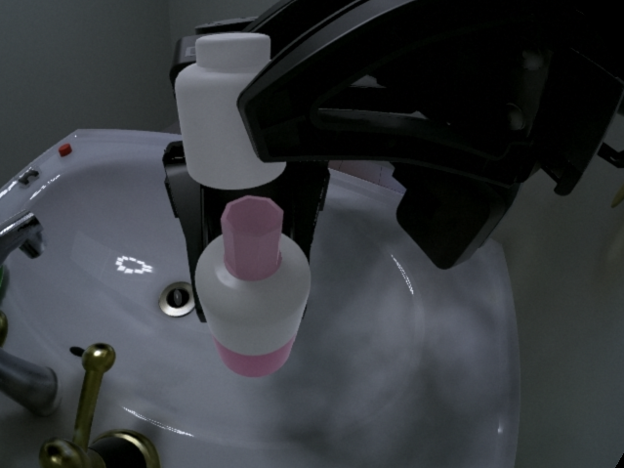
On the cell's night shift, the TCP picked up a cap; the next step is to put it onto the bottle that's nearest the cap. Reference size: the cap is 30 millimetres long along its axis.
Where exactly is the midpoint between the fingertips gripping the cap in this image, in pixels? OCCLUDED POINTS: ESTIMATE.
(236, 108)
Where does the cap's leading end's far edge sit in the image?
(237, 138)
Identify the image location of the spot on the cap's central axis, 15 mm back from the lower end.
(234, 101)
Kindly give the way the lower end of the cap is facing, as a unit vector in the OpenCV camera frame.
[-0.03, 0.61, 0.79]
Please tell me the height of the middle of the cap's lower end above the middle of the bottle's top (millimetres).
19.6
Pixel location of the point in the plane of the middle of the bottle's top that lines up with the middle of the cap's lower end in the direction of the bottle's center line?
(238, 219)
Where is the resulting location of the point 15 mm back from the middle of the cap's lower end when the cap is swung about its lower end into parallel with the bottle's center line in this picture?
(235, 101)
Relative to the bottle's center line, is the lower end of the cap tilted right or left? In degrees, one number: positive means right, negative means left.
0.7
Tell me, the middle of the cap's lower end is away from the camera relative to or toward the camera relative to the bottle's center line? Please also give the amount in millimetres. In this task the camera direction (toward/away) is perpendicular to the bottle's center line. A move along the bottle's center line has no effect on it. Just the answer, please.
2.0 mm toward
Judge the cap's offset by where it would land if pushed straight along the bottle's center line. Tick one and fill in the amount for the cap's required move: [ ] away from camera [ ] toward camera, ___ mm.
Away from camera, 2.0 mm
